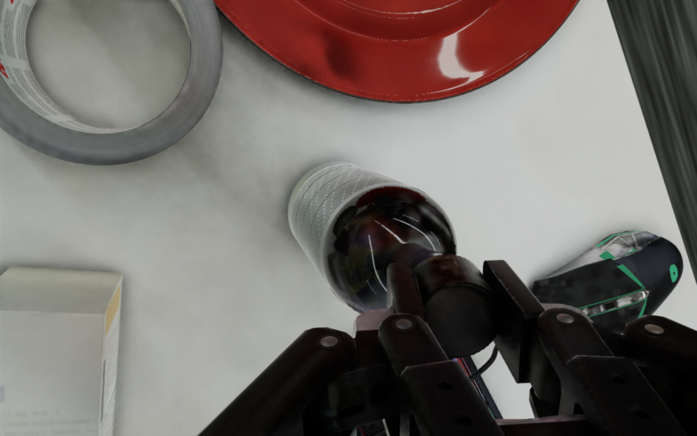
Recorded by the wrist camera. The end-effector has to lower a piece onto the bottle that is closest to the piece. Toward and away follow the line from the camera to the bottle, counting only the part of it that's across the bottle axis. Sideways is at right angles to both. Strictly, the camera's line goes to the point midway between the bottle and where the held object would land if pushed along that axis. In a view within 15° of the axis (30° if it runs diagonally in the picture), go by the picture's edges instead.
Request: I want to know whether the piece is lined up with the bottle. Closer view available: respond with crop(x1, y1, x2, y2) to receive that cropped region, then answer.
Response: crop(410, 220, 550, 360)
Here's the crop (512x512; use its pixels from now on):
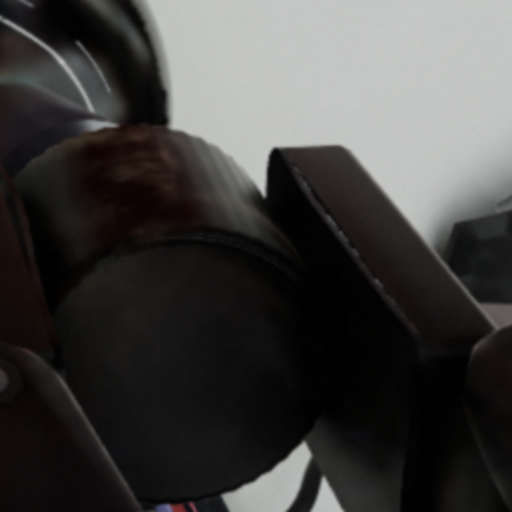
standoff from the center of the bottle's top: 11 mm
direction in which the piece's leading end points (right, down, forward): [-0.03, -0.35, 0.94]
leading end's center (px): (124, 256)
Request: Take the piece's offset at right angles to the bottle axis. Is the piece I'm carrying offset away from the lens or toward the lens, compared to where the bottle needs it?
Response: It's offset toward the lens.
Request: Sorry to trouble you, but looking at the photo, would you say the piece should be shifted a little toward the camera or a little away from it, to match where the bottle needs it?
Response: away
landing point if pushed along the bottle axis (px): (69, 214)
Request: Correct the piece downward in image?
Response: Yes
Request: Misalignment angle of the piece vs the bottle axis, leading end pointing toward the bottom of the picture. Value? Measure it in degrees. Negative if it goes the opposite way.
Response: -15.0
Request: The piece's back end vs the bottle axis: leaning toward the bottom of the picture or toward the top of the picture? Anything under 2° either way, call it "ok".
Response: down
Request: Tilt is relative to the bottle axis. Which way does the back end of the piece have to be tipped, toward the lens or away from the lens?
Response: Away from the lens
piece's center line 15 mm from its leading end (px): (161, 343)
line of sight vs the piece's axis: 30.9°
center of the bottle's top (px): (74, 229)
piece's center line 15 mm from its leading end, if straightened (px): (206, 319)
